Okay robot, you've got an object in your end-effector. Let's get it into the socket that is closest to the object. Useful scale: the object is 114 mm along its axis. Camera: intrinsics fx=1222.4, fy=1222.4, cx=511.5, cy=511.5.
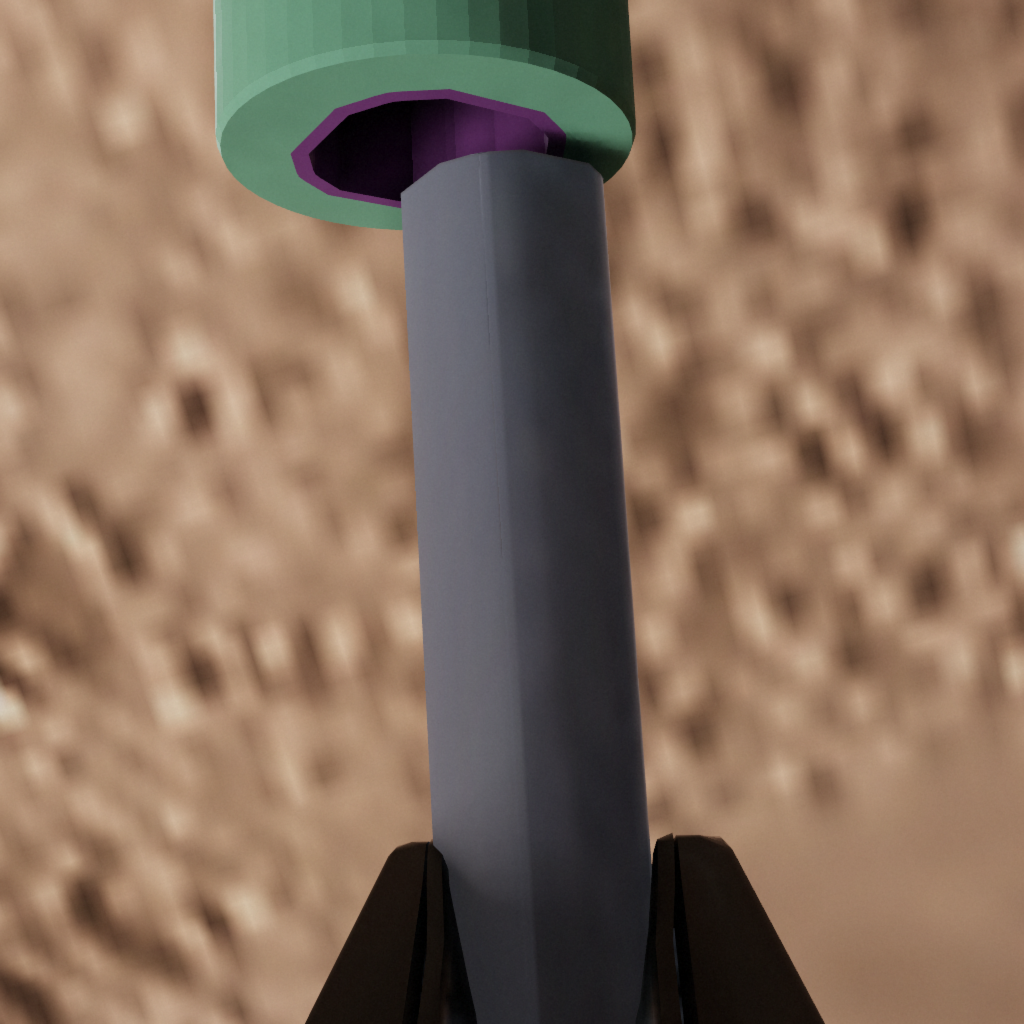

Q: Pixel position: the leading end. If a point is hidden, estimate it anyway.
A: (501, 193)

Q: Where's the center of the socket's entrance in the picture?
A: (428, 156)

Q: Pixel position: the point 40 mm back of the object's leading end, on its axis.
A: (541, 863)

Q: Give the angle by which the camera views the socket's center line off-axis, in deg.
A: 66°

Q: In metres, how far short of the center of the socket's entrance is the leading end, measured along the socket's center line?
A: 0.001 m

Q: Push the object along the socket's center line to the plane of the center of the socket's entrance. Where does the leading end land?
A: (500, 171)

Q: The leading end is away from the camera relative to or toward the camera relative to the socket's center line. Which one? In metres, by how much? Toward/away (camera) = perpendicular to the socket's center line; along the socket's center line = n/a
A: Away, 0.003 m

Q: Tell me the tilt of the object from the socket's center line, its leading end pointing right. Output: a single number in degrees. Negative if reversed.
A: -1

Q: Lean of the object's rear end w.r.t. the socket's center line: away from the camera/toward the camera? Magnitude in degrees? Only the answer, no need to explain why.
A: Away, 1°
